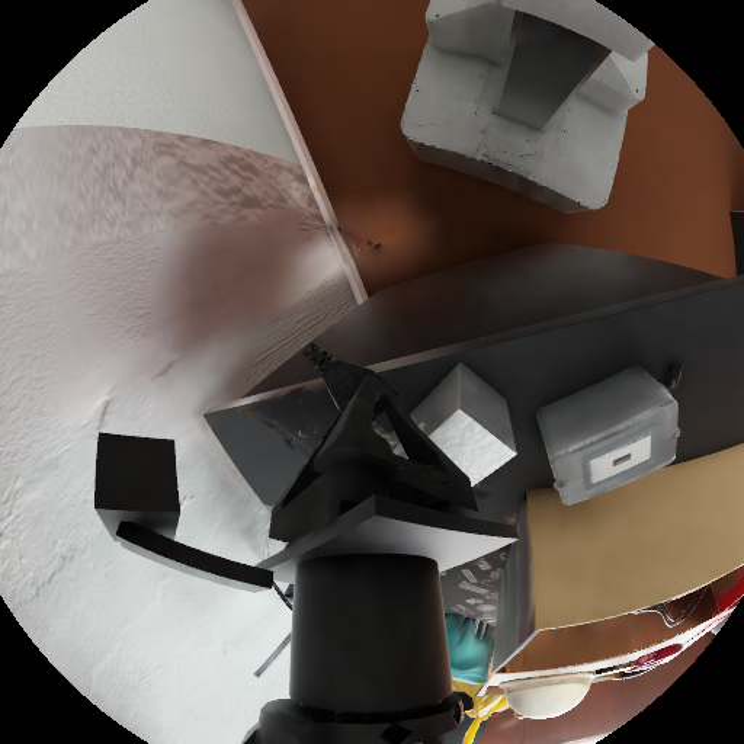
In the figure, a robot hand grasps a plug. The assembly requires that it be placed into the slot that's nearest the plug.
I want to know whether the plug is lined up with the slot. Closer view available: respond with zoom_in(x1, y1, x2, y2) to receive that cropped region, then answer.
zoom_in(250, 310, 440, 500)
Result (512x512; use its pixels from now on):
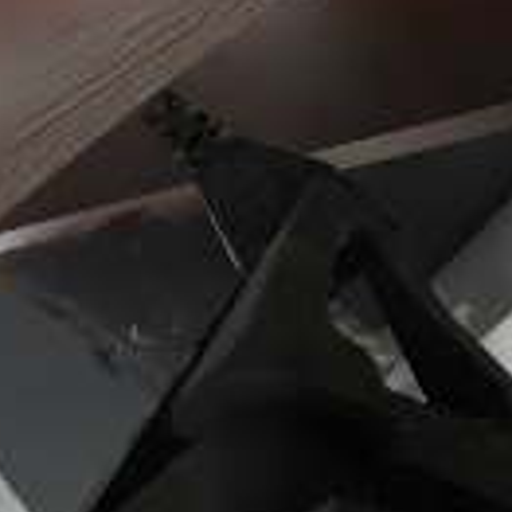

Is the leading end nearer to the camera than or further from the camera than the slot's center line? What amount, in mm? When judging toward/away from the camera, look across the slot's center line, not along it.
Unclear from this view: somewhere between 11 mm nearer and 4 mm further. A closer look or another angle would help.

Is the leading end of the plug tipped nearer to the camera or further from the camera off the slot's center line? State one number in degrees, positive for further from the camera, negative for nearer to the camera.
1

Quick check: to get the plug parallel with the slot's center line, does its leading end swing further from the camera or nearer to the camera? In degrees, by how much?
Nearer, 1 degree

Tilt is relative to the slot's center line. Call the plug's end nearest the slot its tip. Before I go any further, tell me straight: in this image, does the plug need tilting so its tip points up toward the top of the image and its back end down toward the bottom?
Yes

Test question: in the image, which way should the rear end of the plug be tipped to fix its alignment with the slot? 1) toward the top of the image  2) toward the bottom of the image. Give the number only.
2

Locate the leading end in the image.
(418, 334)

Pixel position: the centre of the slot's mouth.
(422, 353)

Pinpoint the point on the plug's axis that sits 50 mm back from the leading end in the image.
(254, 192)

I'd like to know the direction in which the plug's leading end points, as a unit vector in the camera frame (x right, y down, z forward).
[0.75, 0.66, 0.05]

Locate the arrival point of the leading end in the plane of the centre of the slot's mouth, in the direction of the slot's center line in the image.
(431, 343)
